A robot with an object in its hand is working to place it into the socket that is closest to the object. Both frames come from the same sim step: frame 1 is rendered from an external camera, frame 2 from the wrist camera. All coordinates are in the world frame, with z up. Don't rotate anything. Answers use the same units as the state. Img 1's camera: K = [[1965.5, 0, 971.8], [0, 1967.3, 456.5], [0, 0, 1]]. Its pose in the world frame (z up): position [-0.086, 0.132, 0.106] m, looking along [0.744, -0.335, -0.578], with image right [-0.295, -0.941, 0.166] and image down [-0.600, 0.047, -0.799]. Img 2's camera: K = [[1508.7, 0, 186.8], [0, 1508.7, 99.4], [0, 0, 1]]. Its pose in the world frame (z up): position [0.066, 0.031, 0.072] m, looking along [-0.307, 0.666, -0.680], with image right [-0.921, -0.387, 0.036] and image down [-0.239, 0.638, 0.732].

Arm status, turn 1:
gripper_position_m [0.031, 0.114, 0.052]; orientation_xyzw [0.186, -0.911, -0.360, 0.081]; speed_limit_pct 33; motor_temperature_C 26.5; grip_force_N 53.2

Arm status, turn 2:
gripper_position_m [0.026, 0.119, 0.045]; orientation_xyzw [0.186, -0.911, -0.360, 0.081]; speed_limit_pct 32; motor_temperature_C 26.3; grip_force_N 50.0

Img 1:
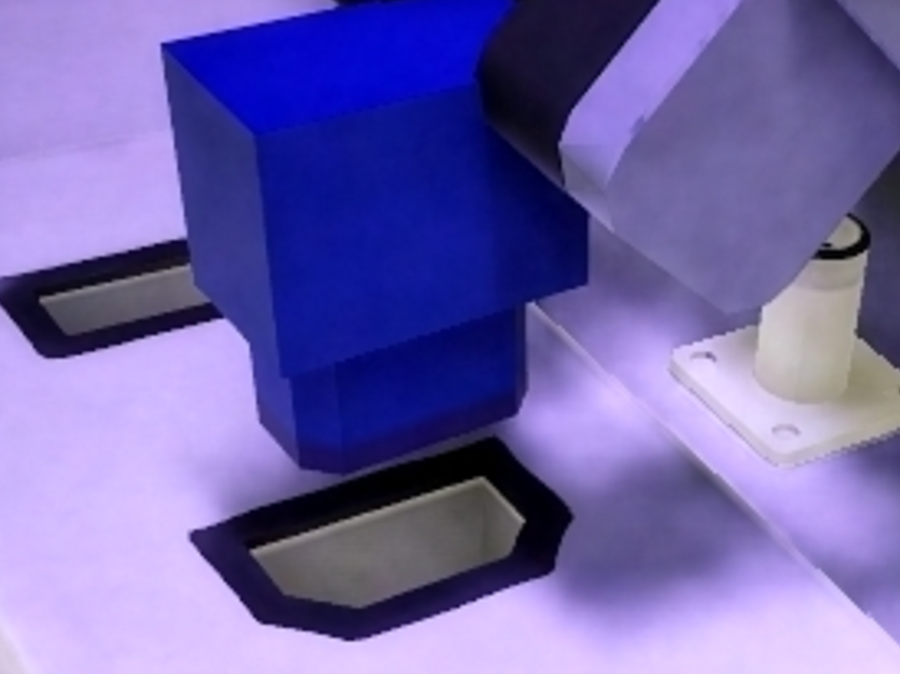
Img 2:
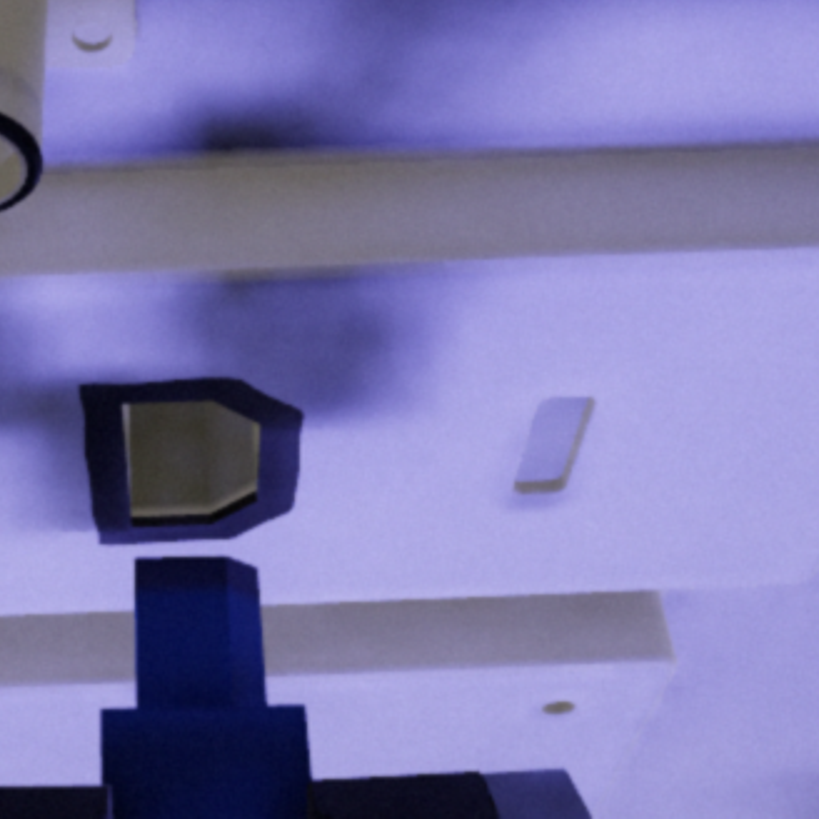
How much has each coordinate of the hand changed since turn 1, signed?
[-0.005, 0.005, -0.007]
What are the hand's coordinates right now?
[0.026, 0.119, 0.045]
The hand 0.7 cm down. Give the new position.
[0.026, 0.119, 0.038]
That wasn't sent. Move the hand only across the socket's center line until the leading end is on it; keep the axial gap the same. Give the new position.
[0.026, 0.119, 0.045]
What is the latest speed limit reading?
32%
